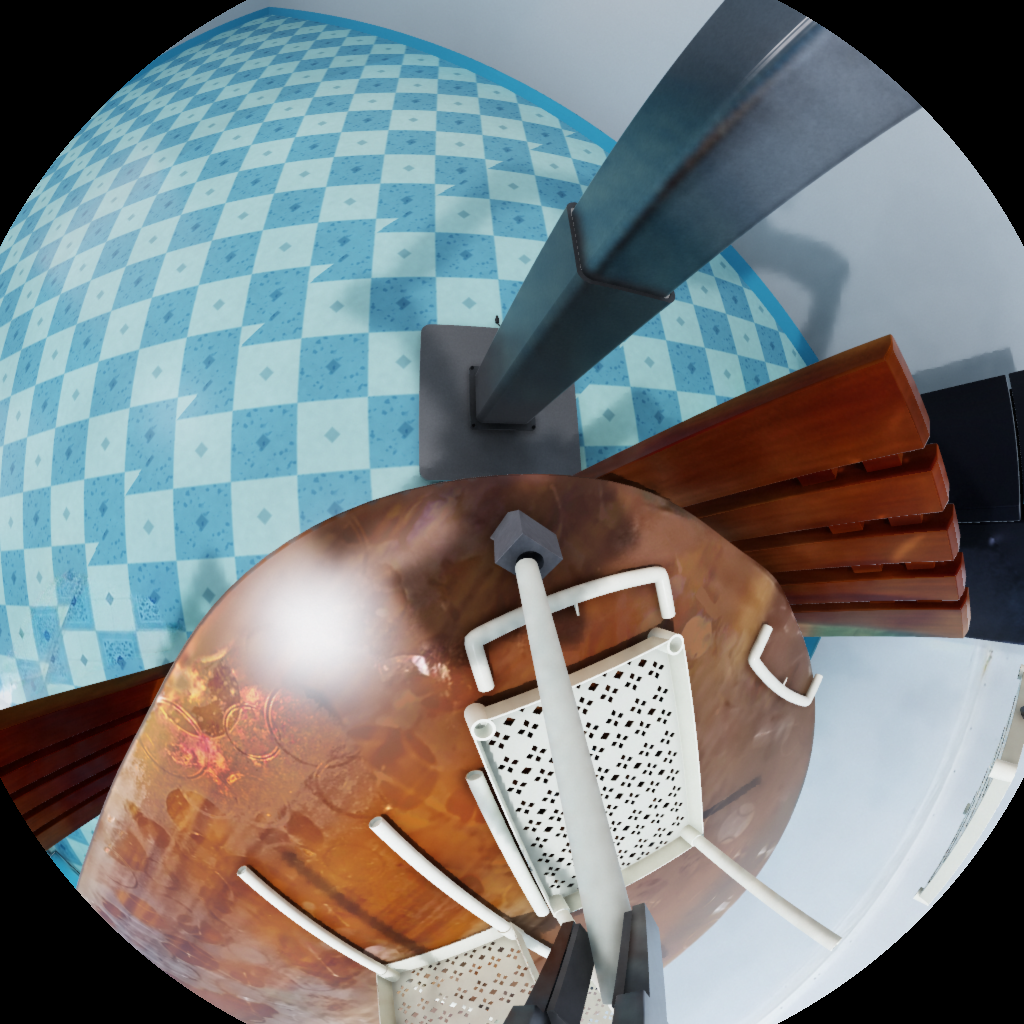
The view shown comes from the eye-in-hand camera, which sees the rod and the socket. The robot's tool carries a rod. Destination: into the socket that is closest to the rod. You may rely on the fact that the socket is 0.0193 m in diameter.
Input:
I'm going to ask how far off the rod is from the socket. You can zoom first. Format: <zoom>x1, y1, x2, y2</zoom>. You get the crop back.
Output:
<zoom>470, 530, 570, 630</zoom>
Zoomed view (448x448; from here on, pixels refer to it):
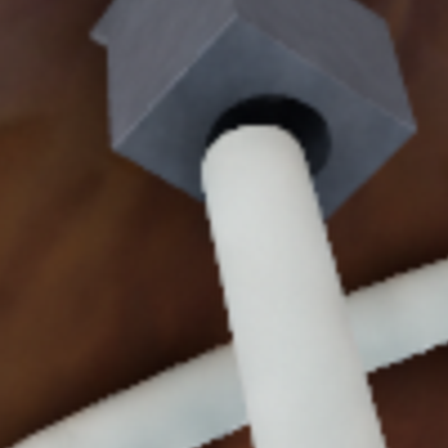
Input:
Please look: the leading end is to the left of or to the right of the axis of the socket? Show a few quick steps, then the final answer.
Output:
Leading end at (253, 167), socket at (268, 146)
Gap along the axis ≈ 4.4 mm
Pushed straight in, it lands at (250, 149)
Its miss has a component of 18.0 px left
Scale that way ≈ 6.56 px/mm
Offset = 18.0 / 6.56 = 2.7 mm
Final answer: Left
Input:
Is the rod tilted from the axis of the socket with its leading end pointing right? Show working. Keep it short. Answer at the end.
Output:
Leading end at (253, 167)
50 mm back along its center line: (305, 389)
If it were straight, that would be at (286, 398)
The difference has a component of 20.3 px right
At about 7.82 px/mm, that's 20.3 / 7.82 = 2.6 mm
Its rear end leans asin(2.6 / 50) = 3° that way, so its leading end points left
Final answer: No
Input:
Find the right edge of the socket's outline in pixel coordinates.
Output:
(331, 137)
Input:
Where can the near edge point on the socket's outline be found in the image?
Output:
(260, 95)
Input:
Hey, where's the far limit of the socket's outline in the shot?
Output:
(275, 195)
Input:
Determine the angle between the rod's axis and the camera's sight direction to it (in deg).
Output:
36
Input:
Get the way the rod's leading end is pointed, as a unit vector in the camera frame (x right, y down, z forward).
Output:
[-0.10, -0.46, 0.88]
